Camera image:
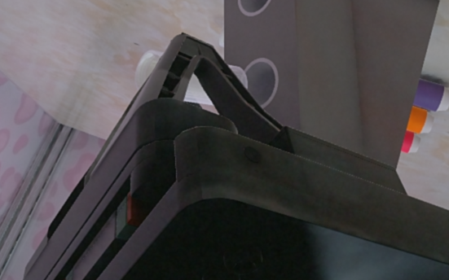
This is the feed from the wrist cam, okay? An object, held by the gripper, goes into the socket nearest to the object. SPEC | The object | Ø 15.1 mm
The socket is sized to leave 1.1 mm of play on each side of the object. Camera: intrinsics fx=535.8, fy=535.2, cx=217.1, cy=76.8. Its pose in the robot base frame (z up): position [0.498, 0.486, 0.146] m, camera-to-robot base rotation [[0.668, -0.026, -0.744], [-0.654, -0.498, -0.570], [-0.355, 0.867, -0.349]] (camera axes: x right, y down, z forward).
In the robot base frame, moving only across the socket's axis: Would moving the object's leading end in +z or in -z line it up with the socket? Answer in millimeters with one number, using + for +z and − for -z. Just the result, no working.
-3.8
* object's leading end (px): x=233, y=87
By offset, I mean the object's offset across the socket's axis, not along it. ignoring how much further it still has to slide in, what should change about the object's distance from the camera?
make it farther
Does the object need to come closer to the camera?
No.
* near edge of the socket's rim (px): x=274, y=88
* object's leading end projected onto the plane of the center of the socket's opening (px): x=259, y=94
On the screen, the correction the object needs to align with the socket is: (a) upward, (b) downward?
(a) upward
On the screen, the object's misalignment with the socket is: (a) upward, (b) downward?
(b) downward
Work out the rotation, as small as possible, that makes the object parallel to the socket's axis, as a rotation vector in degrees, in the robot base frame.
[-4, 1, -3]
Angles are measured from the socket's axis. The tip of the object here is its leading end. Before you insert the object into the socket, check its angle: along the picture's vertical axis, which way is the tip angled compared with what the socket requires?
Up
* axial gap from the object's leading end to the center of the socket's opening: 13.8 mm
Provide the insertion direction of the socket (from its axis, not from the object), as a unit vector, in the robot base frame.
[0.00, -0.95, -0.31]
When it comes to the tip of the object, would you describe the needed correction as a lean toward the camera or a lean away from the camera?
Away
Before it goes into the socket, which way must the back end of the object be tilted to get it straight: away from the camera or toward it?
The back end must be tilted 2.2° toward the camera.
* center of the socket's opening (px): x=258, y=83
